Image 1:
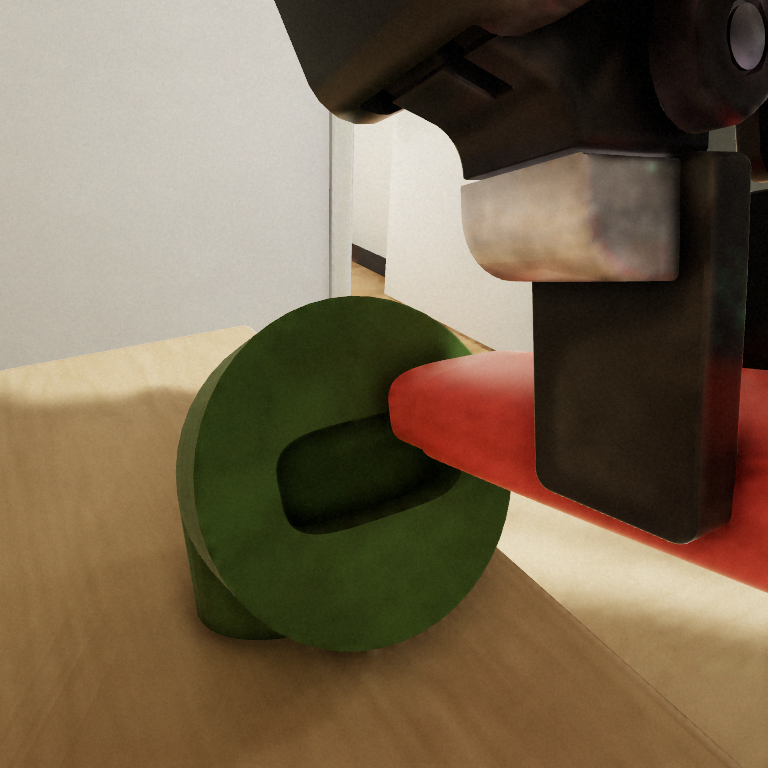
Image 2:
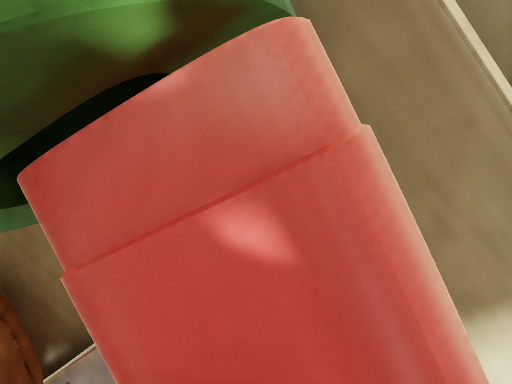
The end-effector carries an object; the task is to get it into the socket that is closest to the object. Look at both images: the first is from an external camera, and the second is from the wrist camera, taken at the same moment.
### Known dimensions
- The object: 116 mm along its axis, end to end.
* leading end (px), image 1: (463, 394)
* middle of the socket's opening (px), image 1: (376, 466)
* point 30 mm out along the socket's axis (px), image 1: (453, 470)
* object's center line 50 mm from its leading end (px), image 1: (654, 437)
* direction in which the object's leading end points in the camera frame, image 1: [-0.46, -0.12, 0.88]
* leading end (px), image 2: (154, 100)
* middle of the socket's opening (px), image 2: (74, 150)
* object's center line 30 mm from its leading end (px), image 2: (267, 323)
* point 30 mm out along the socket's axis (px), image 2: (144, 336)
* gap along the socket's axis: 5 mm
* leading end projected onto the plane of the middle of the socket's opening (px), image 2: (138, 61)
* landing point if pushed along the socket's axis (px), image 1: (450, 396)
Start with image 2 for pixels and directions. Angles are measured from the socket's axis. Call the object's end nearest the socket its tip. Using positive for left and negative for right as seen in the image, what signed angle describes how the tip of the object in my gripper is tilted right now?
6°
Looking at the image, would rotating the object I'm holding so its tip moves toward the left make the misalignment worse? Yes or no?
Yes
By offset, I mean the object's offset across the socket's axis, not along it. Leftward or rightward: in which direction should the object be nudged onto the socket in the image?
Leftward
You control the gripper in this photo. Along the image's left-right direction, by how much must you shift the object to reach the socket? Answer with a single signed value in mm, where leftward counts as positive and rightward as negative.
+12 mm
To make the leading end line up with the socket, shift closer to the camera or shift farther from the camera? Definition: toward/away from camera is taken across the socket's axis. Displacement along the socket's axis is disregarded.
farther
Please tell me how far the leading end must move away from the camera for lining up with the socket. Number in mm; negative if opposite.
23
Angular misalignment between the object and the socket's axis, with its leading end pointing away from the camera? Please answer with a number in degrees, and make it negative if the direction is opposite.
-12
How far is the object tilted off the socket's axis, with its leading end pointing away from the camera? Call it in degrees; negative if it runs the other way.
-12
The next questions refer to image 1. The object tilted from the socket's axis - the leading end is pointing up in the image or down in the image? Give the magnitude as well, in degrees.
up, 13 degrees
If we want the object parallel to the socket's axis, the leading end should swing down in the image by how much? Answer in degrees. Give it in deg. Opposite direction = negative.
13
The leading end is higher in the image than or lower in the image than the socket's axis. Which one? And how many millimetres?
higher, 15 mm
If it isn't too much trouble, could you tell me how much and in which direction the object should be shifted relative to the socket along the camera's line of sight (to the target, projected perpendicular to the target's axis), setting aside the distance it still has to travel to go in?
21 mm toward the camera
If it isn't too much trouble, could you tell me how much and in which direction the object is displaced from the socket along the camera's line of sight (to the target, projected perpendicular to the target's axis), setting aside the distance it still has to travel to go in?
21 mm away from the camera
